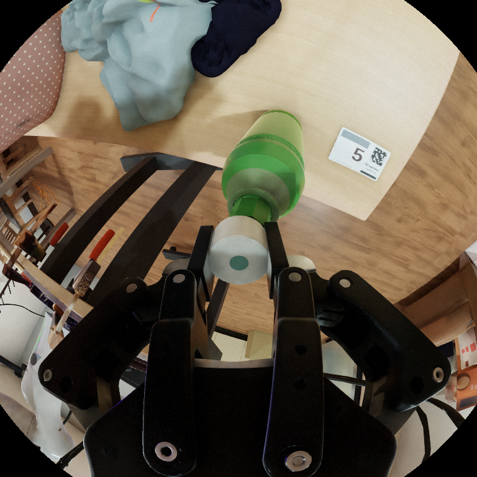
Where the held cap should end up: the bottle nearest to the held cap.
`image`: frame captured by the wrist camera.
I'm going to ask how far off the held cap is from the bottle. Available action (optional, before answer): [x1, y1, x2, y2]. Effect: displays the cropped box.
[180, 210, 280, 310]
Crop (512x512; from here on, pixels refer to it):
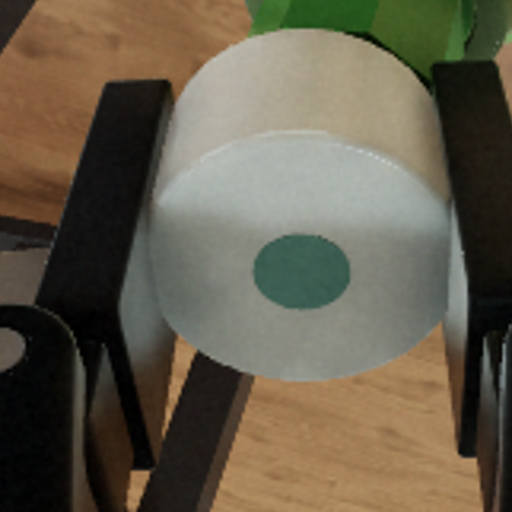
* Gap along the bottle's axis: 5 mm
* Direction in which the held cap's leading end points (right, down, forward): [0.02, -0.54, 0.84]
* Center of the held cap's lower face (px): (305, 150)
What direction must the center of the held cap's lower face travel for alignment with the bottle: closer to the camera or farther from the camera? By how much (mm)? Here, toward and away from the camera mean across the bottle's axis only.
2 mm closer
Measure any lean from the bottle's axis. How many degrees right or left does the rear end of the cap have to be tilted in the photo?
10° left.
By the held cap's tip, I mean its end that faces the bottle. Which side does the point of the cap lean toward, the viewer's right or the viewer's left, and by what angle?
The viewer's left, 10°
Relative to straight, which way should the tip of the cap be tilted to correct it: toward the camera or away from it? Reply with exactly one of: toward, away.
toward
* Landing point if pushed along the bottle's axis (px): (317, 117)
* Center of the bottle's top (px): (337, 111)
